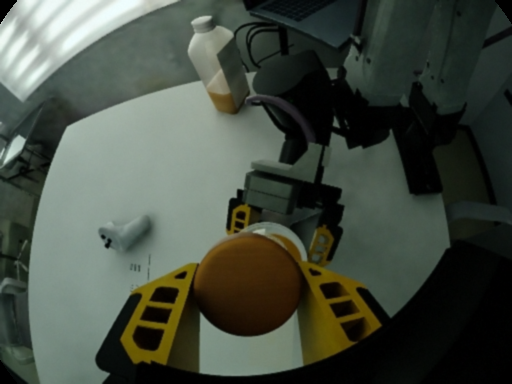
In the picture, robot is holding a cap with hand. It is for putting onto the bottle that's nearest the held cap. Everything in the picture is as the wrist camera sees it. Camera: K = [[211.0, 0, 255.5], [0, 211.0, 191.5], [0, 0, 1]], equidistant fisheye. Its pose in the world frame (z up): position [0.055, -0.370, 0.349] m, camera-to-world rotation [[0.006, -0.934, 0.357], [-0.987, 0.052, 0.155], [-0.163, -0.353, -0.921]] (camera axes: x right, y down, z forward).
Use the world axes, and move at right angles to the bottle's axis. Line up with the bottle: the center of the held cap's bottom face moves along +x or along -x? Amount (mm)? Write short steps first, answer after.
Move right ≈ 4.8 mm, along [0.01, -1.00, 0.00]
Move toward the bottom of the picture ≈ -8.5 mm, along [-1.00, -0.01, 0.00]
x: 4.8 × 0.01 + -8.5 × -1.0 = 8.5 mm
So: 8.5 mm +x
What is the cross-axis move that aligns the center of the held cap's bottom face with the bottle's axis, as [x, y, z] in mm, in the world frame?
[8.5, -4.7, 0.0]
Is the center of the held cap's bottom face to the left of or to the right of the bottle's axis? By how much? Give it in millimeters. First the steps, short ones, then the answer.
Leading end at (246, 275), bottle at (257, 261)
Gap along the axis ≈ 10.6 mm
Pushed straight on, it lands at (249, 274)
Its miss has a component of 7.8 px left
Scale that way ≈ 1.64 px/mm
Offset = 7.8 / 1.64 = 4.8 mm
So: 4.8 mm left
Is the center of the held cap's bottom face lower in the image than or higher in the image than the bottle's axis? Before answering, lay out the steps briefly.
Leading end at (246, 275), bottle at (257, 261)
Gap along the axis ≈ 10.6 mm
Pushed straight on, it lands at (249, 274)
Its miss has a component of 13.9 px toward the bottom of the picture
Scale that way ≈ 1.63 px/mm
Offset = 13.9 / 1.63 = 8.5 mm
So: lower
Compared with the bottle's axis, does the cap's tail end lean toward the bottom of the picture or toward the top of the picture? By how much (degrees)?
15° down
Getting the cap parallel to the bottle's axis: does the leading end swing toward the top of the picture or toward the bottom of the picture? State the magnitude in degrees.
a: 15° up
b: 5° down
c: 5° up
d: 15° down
d
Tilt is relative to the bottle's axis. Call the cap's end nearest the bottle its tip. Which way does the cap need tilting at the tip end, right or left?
Right
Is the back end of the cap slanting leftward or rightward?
It slants rightward.
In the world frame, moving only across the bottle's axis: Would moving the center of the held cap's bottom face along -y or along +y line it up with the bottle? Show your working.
Move right ≈ 4.8 mm, along [0.01, -1.00, 0.00]
Move toward the bottom of the picture ≈ -8.5 mm, along [-1.00, -0.01, 0.00]
y: 4.8 × -1.0 + -8.5 × -0.01 = -4.7 mm
So: -y
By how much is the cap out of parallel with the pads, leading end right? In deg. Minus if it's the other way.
-1
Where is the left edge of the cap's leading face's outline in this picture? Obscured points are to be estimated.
(201, 276)
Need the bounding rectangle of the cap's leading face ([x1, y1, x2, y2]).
[201, 231, 289, 314]
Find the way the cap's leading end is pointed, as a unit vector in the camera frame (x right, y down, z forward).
[-0.10, 0.10, 0.99]
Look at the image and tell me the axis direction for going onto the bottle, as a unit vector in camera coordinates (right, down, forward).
[0.16, 0.35, 0.92]
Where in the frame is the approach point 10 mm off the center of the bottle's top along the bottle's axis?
(254, 260)
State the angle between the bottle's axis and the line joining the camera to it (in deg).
9
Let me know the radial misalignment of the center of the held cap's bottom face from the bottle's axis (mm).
9.8
